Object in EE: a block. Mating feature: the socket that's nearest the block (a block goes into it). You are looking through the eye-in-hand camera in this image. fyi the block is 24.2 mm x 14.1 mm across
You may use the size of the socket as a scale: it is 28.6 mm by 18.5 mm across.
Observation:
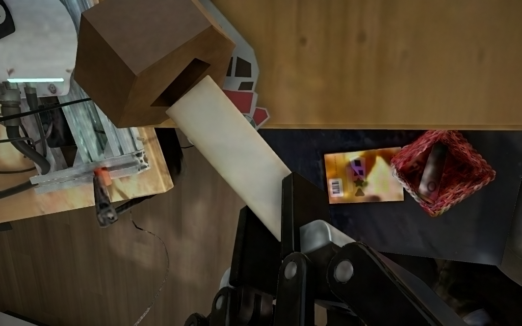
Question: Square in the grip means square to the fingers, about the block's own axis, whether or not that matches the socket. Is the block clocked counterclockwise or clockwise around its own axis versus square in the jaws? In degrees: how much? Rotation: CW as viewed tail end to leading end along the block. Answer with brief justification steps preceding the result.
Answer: Across its leading end, its midline runs from [169, 113] to [210, 77]
Square in the fingers, that would run from [176, 112] to [204, 77]
So it's rolled about 33° clockwise
Answer: Clockwise, 33°
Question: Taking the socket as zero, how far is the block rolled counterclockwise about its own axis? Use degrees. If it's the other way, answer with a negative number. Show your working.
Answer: Across its leading end, its midline runs from [169, 113] to [210, 77]
Matched to the socket, that would run from [171, 113] to [208, 76]
So it's rolled about 14° clockwise
Answer: -14
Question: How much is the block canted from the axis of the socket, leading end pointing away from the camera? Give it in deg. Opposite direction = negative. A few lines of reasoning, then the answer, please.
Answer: If it were straight, the block would be seen about 73° from end-on
It's seen about 76° from end-on
Its tail end leans 76 - 73 = 3° away from the camera, so its leading end points towards the camera
Answer: -3
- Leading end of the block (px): [189, 95]
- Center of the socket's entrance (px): [181, 84]
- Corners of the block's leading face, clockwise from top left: [164, 111], [208, 74], [212, 81], [173, 115]
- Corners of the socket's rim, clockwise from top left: [194, 57], [211, 64], [170, 106], [149, 106]
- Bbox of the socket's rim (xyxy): [149, 57, 211, 106]
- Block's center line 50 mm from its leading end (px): [262, 180]
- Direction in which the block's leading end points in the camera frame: [-0.65, -0.76, -0.08]
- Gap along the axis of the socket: 5.8 mm
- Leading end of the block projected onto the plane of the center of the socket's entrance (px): [180, 85]
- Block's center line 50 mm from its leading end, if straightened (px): [263, 180]
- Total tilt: 3°
